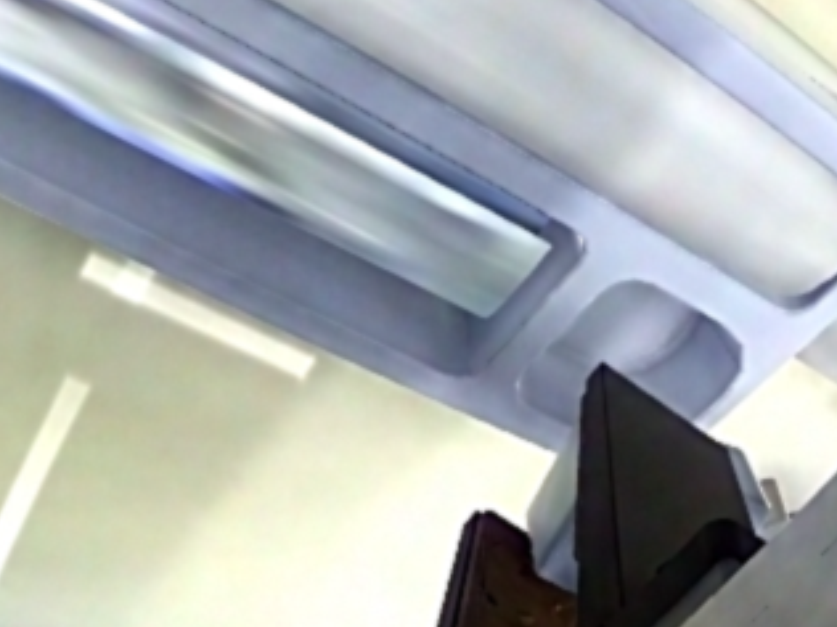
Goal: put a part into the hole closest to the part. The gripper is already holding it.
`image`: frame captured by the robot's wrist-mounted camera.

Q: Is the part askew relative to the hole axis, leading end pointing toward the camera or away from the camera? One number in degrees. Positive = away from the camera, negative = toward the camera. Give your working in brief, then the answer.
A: Leading end at [634, 483]
10 mm back along its center line: [645, 520]
If it were straight, that would be at [644, 528]
The difference has a component of 6.7 px toward the camera
At about 3.56 px/mm, that's 6.7 / 3.56 = 1.9 mm
Its back end leans asin(1.9 / 10) = 11° that way, so its leading end points away from the camera
Answer: 11
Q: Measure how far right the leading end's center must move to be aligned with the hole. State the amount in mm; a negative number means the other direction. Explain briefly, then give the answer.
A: Leading end at [634, 483], hole at [631, 372]
Gap along the axis ≈ 31.0 mm
Pushed straight in, it lands at [607, 362]
Its miss has a component of 21.3 px left
Scale that way ≈ 5.1 px/mm
Offset = 21.3 / 5.1 = 4.2 mm
Answer: 4.2
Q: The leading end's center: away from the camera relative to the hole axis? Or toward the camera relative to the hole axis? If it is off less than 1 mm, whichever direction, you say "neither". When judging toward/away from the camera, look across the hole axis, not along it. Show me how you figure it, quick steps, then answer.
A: Leading end at [634, 483], hole at [631, 372]
Gap along the axis ≈ 31.0 mm
Pushed straight in, it lands at [607, 362]
Its miss has a component of 15.7 px toward the camera
Scale that way ≈ 3.64 px/mm
Offset = 15.7 / 3.64 = 4.3 mm
Answer: toward
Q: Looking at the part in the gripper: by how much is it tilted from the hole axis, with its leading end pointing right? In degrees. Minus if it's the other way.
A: -3
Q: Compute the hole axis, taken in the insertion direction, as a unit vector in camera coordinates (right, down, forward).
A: [-0.13, -0.65, 0.74]
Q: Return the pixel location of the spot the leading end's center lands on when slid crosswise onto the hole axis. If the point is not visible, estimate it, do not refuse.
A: [660, 492]
